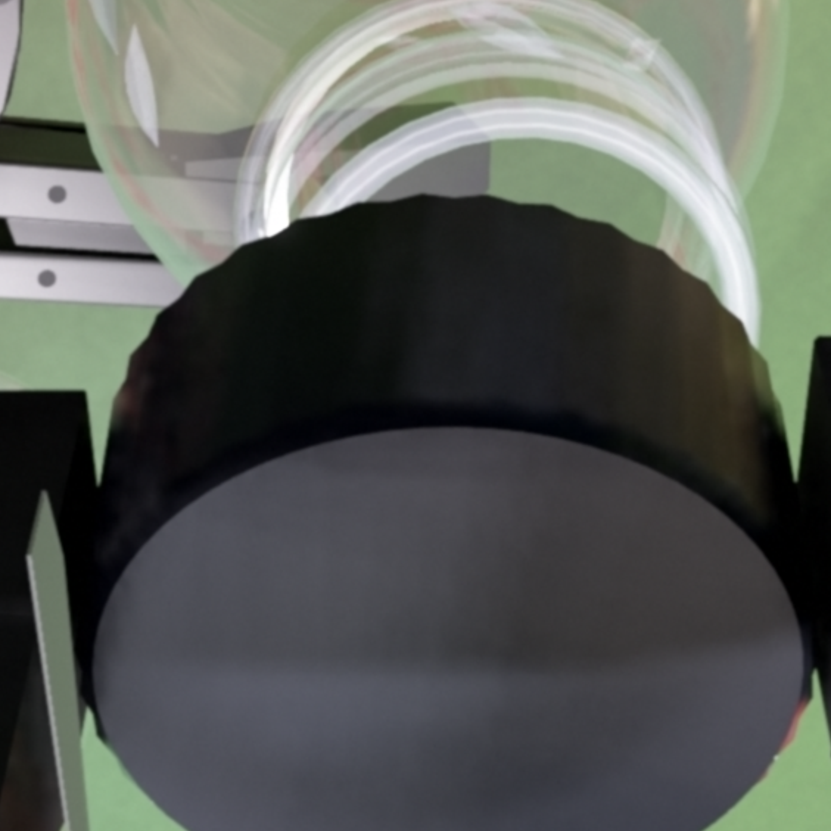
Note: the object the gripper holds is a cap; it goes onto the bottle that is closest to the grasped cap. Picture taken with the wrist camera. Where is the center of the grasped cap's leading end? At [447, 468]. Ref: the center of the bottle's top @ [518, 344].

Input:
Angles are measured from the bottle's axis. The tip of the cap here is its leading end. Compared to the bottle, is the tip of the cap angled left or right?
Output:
Right.
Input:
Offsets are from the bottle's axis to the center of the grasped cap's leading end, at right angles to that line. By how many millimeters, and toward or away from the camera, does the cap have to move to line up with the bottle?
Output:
1.4 mm away from the camera.
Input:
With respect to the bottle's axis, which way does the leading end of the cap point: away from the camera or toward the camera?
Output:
toward
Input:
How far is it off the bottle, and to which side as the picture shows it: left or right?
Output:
6.2 mm to the left
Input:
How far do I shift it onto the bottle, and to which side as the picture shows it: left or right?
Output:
6.2 mm to the right
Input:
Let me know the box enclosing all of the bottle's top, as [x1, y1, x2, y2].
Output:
[267, 107, 764, 556]
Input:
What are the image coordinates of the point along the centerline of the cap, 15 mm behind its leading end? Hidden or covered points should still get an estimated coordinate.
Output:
[449, 653]
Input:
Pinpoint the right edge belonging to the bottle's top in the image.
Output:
[762, 282]
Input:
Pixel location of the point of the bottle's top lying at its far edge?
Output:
[567, 551]
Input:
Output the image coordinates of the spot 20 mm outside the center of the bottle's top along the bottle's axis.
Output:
[562, 494]
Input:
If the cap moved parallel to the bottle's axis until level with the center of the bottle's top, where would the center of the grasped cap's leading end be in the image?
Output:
[422, 348]
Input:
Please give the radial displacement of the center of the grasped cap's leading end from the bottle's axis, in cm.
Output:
0.64 cm
